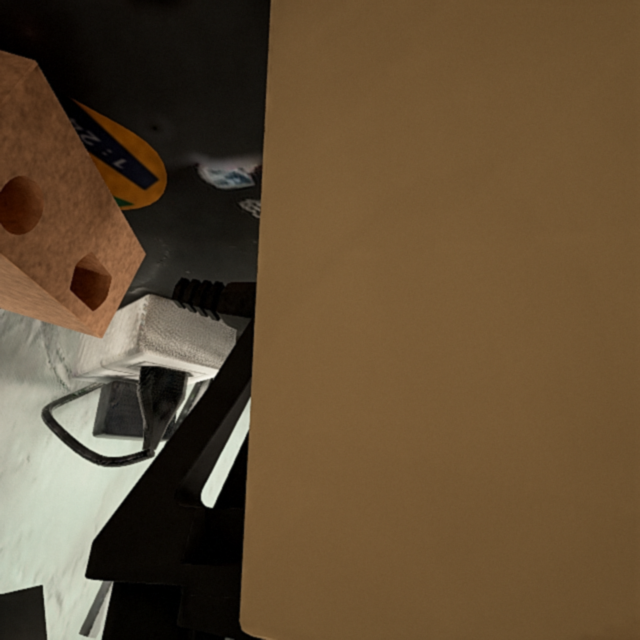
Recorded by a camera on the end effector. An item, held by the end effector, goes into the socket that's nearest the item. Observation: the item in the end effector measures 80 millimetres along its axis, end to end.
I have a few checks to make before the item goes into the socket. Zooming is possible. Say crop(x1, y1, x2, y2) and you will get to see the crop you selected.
crop(20, 90, 330, 400)
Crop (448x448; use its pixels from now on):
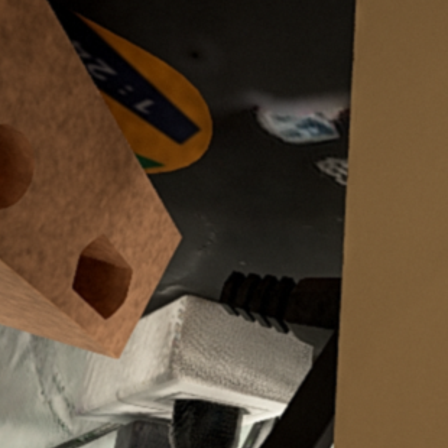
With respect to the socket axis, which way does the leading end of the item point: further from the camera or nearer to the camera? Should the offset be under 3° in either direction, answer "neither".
further
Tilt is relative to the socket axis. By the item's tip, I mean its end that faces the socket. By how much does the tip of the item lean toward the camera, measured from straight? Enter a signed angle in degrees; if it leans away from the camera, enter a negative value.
-10.2°
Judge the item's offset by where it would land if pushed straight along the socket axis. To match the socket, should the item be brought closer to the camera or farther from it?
Closer
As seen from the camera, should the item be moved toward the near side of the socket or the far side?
near
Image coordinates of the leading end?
(231, 292)
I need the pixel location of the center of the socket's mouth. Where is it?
(104, 278)
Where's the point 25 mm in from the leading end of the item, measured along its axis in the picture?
(323, 314)
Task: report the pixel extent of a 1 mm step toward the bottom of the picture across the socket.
4.1
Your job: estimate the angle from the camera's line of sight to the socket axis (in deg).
60.5°
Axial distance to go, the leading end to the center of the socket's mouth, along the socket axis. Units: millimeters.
29.6 mm
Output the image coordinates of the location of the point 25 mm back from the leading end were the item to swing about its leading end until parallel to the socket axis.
(327, 321)
